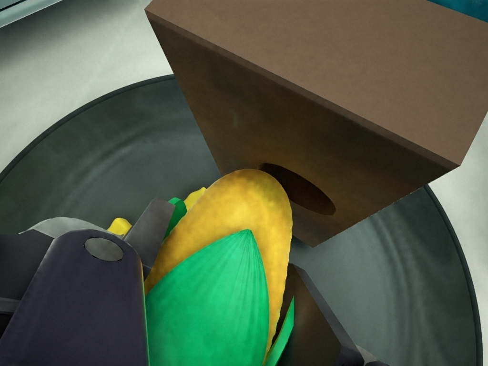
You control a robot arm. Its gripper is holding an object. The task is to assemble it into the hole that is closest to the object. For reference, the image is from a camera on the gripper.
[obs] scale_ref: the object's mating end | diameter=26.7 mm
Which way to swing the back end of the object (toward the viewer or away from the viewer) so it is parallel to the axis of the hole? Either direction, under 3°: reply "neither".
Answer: neither
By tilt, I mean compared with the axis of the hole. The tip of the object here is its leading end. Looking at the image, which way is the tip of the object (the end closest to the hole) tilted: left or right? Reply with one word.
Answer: left
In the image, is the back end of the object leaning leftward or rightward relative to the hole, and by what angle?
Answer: Rightward, 12°
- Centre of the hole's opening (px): (295, 190)
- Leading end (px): (263, 173)
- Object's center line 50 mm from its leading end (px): (195, 338)
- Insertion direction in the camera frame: [0.56, -0.80, 0.21]
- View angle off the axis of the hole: 73°
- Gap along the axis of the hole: 1.3 mm
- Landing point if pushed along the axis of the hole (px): (265, 169)
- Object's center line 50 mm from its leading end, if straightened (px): (164, 318)
